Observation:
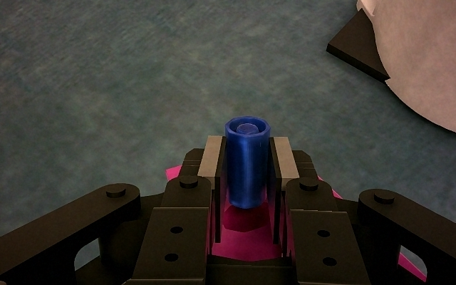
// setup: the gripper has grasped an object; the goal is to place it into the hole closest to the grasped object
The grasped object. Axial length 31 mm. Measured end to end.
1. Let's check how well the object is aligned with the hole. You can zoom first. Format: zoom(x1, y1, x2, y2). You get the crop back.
zoom(140, 50, 330, 240)
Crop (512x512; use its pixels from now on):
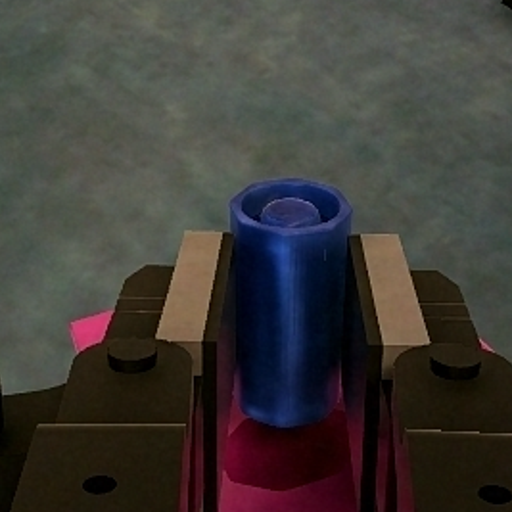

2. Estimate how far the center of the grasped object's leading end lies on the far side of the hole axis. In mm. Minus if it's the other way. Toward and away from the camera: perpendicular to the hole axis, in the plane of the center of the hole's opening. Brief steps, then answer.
Leading end at [286, 395], hole at [289, 445]
Gap along the axis ≈ 3.8 mm
Pushed straight in, it lands at [290, 418]
Its miss has a component of 26.3 px farther from the camera
Scale that way ≈ 3.91 px/mm
Offset = 26.3 / 3.91 = 6.7 mm
Answer: +6.7

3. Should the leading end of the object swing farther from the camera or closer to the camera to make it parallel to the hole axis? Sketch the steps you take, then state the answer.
If it were straight, the object would be seen about 58° from end-on
It's seen about 54° from end-on
Its rear end leans 58 - 54 = 4° closer to the camera, so its leading end points farther from the camera
Answer: Closer

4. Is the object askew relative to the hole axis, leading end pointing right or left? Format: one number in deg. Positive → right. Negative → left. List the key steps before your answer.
Leading end at [286, 395]
30 mm back along its center line: [290, 211]
If it were straight, that would be at [248, 208]
The difference has a component of 40.4 px right
At about 7.51 px/mm, that's 40.4 / 7.51 = 5.4 mm
Its rear end leans asin(5.4 / 30) = 10° that way, so its leading end points left
Answer: -10

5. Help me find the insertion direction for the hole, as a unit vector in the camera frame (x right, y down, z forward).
[0.19, 0.89, 0.41]

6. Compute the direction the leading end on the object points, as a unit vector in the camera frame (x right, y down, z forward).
[0.00, 0.87, 0.48]

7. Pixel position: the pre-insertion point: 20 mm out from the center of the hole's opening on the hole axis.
[264, 322]

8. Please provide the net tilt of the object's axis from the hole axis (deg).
11 deg
